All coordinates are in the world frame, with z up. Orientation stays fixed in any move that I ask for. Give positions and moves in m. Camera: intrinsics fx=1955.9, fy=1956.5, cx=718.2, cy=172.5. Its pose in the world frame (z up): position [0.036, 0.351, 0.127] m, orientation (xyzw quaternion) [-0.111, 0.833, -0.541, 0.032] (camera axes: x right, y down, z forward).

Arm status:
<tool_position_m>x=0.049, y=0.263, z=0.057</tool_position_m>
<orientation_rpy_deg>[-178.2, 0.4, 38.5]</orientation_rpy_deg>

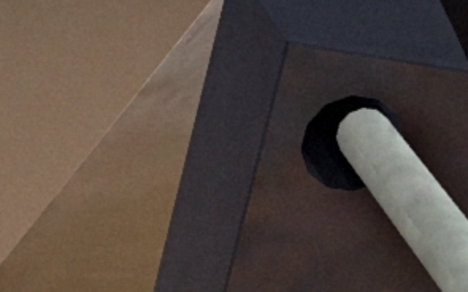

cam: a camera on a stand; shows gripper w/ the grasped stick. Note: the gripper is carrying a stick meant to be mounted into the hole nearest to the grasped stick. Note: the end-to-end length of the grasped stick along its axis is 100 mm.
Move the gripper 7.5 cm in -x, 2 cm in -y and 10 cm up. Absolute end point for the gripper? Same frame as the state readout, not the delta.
x=-0.026, y=0.243, z=0.157
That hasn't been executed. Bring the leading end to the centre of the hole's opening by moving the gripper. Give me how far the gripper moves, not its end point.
x=0.003, y=-0.004, z=-0.003
